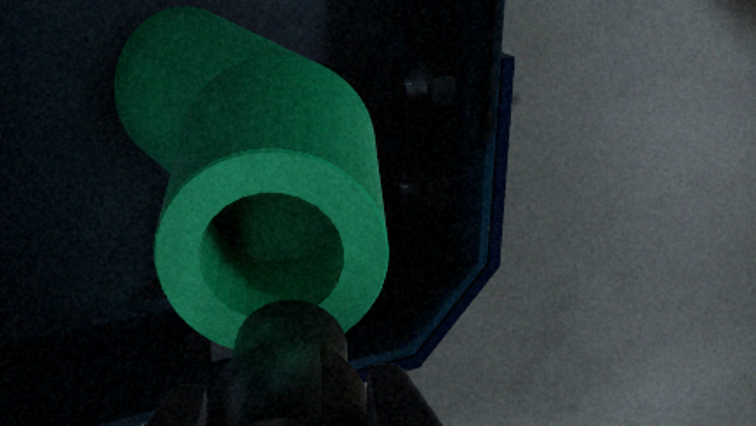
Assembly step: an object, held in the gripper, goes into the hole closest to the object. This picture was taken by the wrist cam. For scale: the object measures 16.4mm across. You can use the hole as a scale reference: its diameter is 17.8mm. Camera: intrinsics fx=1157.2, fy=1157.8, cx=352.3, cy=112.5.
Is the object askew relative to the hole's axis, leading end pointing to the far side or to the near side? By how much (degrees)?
1° to the far side

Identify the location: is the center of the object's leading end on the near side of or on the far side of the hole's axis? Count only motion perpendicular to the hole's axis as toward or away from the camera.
far side

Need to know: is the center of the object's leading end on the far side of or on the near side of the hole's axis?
far side
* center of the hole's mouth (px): (271, 257)
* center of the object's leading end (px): (290, 345)
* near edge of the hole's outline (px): (274, 192)
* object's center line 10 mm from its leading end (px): (289, 399)
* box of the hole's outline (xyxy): [198, 192, 344, 319]
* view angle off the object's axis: 33°
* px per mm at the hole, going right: 8.1
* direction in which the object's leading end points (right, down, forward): [-0.03, -0.37, 0.93]
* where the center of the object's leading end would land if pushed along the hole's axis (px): (292, 275)
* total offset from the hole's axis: 4 mm
